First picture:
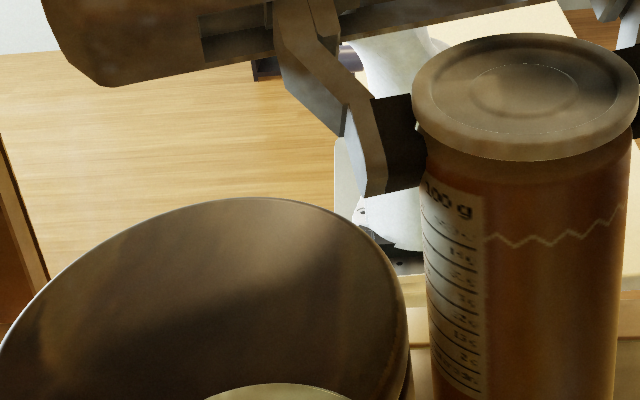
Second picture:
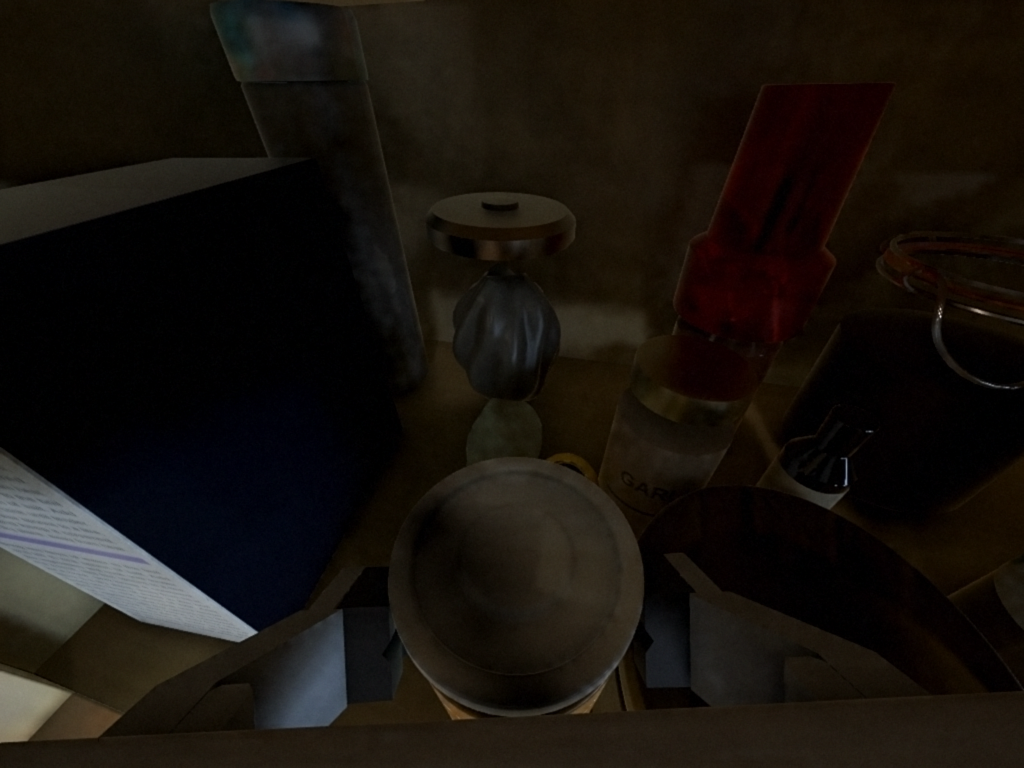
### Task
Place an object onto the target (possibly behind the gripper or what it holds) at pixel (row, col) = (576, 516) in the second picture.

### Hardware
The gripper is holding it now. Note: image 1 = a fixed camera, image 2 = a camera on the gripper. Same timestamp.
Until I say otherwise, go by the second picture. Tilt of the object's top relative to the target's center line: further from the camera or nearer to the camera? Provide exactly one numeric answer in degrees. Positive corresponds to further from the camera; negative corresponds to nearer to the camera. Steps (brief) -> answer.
If it were straight, the object would be seen about 25° from end-on
It's seen about 29° from end-on
Its top leans 29 - 25 = 4° further from the camera, so its lower end points nearer to the camera
Final answer: 4
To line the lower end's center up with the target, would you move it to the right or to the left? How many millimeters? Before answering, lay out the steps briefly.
Lower end at (515, 559), target at (516, 576)
Gap along the axis ≈ 7.4 mm
Pushed straight on, it lands at (516, 575)
Its miss has a component of 0.8 px to the left
Scale that way ≈ 4.58 px/mm
Offset = 0.8 / 4.58 = 0.2 mm
Final answer: Right, 0.2 mm
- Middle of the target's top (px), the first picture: (521, 128)
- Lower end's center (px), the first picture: (522, 100)
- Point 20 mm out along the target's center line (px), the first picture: (521, 47)
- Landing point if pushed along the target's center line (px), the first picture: (522, 129)
